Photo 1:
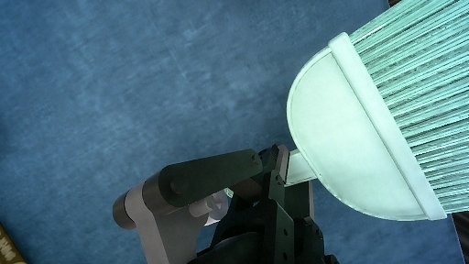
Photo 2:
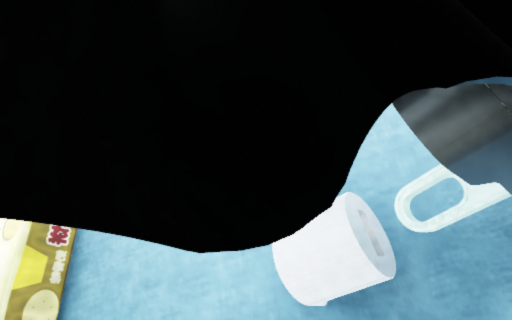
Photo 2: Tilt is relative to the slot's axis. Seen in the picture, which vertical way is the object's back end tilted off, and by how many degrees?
Up, 4.2°
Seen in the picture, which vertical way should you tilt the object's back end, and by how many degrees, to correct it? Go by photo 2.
Down, 4.2°
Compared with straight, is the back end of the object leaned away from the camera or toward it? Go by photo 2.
Toward the camera
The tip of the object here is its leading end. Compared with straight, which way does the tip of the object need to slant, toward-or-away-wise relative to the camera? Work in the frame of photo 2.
Toward the camera
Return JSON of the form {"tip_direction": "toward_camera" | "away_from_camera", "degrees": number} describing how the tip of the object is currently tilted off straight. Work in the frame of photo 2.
{"tip_direction": "away_from_camera", "degrees": 9.1}
